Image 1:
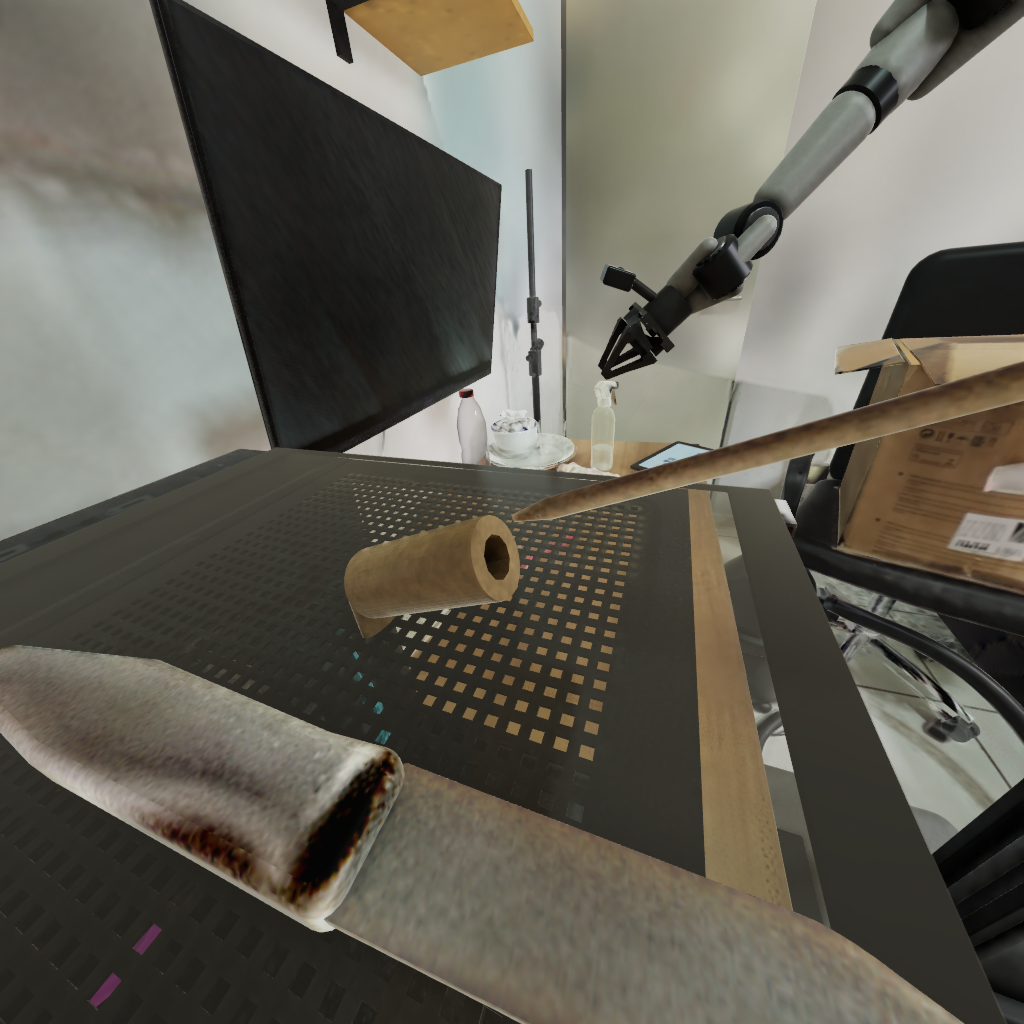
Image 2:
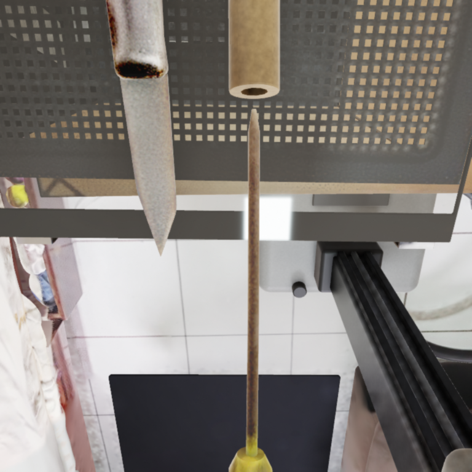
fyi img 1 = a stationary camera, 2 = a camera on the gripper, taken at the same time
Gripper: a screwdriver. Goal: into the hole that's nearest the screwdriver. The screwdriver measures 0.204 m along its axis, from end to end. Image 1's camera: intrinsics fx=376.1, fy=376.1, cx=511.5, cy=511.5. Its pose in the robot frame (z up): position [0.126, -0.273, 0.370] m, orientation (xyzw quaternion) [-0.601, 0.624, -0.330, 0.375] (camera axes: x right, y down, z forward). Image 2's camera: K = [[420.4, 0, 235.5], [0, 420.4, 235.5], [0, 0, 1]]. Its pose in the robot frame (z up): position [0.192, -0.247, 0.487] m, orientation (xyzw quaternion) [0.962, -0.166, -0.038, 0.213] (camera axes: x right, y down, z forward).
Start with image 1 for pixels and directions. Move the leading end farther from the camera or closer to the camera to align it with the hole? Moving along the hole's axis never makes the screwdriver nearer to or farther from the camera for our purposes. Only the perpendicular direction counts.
farther
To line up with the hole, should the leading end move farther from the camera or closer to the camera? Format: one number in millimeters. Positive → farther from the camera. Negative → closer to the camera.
4
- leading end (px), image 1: (514, 517)
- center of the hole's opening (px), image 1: (497, 556)
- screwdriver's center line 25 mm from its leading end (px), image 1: (640, 484)
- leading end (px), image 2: (254, 109)
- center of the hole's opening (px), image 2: (254, 91)
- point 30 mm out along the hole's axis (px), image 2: (254, 172)
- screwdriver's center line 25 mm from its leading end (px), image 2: (253, 179)
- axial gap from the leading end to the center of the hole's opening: 9 mm
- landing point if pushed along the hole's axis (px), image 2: (254, 85)
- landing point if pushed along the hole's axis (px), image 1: (479, 526)
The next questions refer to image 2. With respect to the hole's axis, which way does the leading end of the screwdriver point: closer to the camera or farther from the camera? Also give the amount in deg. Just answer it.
0.5 degrees farther
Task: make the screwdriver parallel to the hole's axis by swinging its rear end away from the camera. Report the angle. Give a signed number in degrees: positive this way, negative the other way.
0.5
